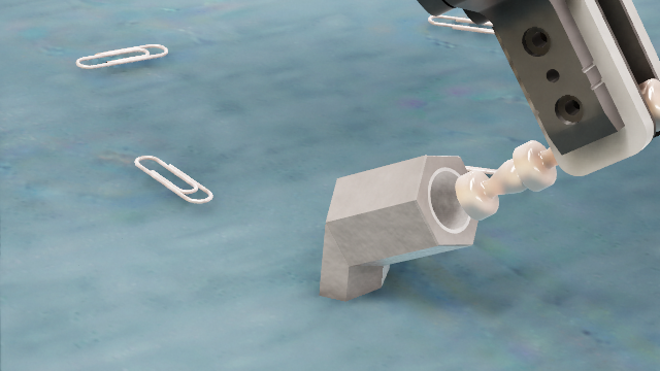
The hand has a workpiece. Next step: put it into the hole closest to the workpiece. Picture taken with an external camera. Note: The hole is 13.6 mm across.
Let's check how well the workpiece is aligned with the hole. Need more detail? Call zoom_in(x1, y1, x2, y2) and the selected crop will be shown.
zoom_in(390, 110, 570, 290)
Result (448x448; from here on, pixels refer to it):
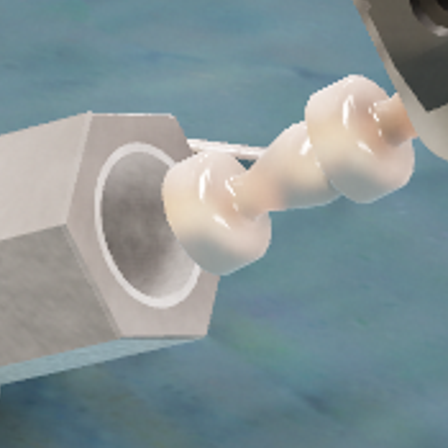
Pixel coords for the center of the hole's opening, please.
[149, 225]
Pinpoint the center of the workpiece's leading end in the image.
[195, 223]
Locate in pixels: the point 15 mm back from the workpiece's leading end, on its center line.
[328, 155]
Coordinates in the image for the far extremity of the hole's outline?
[194, 214]
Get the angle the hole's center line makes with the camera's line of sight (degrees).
51
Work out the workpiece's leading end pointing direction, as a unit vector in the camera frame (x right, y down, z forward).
[-0.77, 0.41, 0.49]
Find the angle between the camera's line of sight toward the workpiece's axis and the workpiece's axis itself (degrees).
63
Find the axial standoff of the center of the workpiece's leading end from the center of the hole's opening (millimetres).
5.9
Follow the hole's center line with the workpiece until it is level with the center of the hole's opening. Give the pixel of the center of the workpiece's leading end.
[146, 235]
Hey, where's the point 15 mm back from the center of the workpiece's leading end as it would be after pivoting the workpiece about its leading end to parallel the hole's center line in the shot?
[323, 191]
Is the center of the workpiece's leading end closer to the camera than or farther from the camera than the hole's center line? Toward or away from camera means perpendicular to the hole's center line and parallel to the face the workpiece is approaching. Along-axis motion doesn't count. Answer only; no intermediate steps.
Closer
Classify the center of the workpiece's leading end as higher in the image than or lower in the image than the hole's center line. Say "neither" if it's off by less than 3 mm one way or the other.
neither
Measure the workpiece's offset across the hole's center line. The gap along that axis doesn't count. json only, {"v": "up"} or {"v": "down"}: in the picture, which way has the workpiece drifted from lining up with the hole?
{"v": "down"}
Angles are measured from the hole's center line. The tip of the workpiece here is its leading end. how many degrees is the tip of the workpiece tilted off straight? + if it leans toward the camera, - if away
+11°
